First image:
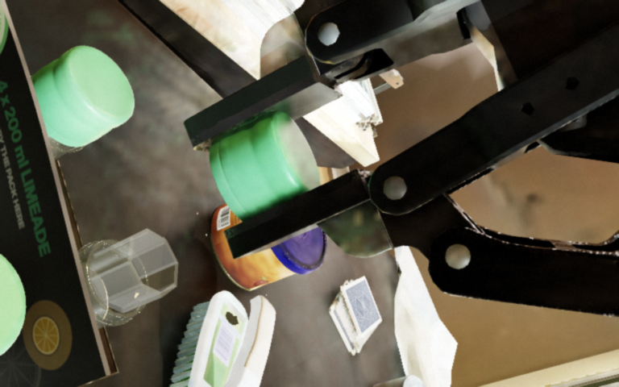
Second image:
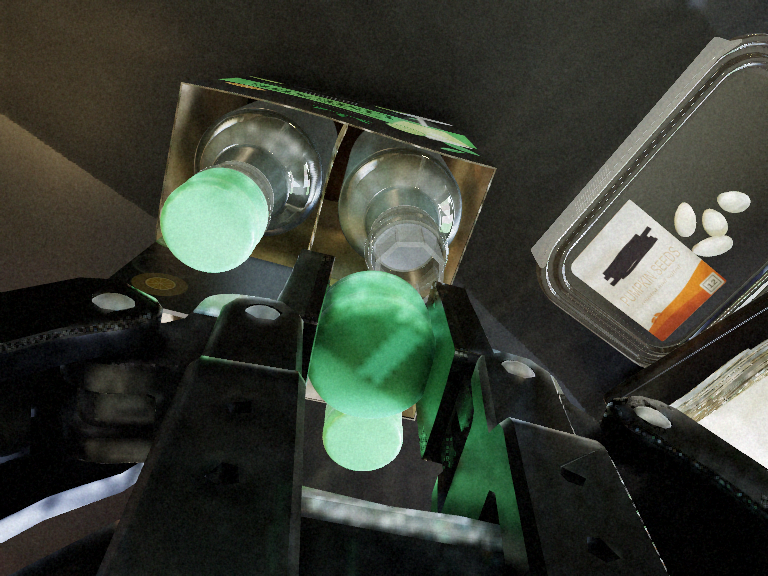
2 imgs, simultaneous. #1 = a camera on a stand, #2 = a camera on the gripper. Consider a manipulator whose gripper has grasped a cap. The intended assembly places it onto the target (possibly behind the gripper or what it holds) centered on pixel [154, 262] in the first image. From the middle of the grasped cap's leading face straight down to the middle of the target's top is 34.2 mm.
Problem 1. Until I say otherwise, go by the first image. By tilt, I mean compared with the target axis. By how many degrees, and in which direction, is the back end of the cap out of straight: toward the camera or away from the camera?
4°, away from the camera
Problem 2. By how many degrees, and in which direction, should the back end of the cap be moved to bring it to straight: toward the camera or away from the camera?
4°, toward the camera
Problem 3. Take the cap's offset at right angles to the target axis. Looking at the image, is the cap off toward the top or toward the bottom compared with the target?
It's off toward the top of the image.
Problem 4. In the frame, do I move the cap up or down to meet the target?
down
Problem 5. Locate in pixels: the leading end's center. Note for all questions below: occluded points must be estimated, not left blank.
[237, 181]
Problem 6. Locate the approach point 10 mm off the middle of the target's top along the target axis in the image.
[181, 250]
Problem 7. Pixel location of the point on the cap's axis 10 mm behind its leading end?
[270, 166]
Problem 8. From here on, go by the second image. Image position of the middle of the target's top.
[409, 274]
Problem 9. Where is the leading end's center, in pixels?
[371, 324]
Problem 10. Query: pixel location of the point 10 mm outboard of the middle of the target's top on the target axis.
[411, 289]
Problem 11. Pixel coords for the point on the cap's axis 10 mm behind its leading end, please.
[371, 344]
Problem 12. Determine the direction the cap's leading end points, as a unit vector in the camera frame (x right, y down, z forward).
[-0.02, -0.33, 0.94]
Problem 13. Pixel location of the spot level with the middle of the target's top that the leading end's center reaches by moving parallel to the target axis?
[372, 268]
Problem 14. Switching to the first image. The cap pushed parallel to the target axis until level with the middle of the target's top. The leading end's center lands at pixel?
[141, 228]
